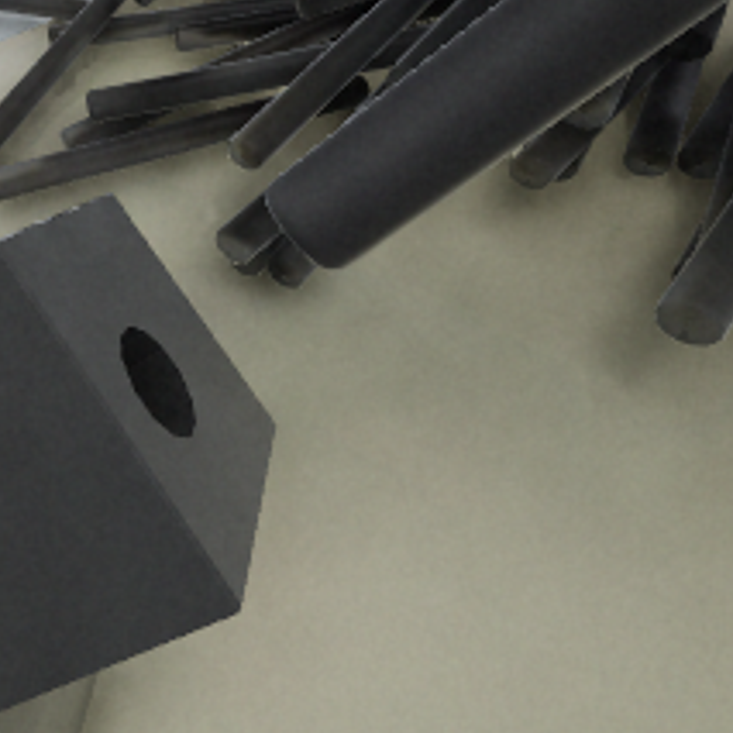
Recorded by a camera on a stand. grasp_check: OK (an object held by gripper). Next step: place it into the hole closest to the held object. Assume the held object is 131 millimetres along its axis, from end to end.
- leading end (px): (293, 235)
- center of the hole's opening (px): (158, 380)
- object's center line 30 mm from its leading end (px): (575, 24)
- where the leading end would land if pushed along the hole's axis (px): (126, 340)

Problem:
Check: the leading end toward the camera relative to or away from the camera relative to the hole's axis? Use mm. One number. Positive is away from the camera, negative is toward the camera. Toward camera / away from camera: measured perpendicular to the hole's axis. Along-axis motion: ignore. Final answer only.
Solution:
-2.1

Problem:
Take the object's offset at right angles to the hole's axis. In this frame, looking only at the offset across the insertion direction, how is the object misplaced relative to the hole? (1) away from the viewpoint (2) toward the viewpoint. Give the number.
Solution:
2

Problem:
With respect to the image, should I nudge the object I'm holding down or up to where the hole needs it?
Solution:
down

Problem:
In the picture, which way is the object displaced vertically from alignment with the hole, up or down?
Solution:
Up

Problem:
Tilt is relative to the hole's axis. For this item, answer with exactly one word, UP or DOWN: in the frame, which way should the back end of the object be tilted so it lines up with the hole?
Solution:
DOWN

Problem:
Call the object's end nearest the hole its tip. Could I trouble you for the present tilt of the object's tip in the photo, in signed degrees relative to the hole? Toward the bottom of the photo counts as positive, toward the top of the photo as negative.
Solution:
+4°
